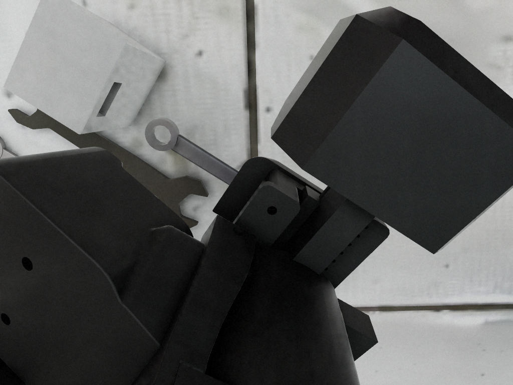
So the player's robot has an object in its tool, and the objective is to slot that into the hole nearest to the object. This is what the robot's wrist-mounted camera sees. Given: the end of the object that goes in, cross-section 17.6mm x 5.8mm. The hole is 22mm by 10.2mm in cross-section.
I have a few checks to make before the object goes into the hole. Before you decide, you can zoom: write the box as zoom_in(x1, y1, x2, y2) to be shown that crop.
zoom_in(40, 10, 260, 230)
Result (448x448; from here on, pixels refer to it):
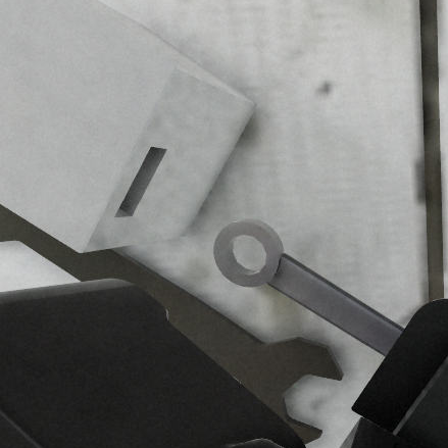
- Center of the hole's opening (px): (141, 182)
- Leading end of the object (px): (220, 235)
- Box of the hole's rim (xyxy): [114, 146, 167, 217]
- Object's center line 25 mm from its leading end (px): (301, 284)
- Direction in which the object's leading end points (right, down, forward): [-0.84, -0.51, -0.20]
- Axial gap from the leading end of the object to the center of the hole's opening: 27 mm
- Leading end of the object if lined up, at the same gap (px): (226, 238)
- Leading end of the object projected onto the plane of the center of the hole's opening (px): (131, 177)
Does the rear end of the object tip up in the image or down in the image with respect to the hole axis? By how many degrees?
1.9 degrees up
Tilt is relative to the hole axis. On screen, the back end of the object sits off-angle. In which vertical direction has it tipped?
Up
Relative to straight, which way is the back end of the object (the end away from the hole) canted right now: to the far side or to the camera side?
Far side
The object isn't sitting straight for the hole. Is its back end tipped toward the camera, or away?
Away
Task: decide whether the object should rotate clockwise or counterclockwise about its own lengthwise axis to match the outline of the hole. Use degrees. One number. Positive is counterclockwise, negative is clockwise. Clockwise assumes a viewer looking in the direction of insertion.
-4.6
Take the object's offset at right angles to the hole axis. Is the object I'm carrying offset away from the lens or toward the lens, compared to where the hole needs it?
It's offset toward the lens.
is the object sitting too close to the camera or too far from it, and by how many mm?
too close to the camera, 7 mm
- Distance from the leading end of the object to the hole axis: 7 mm
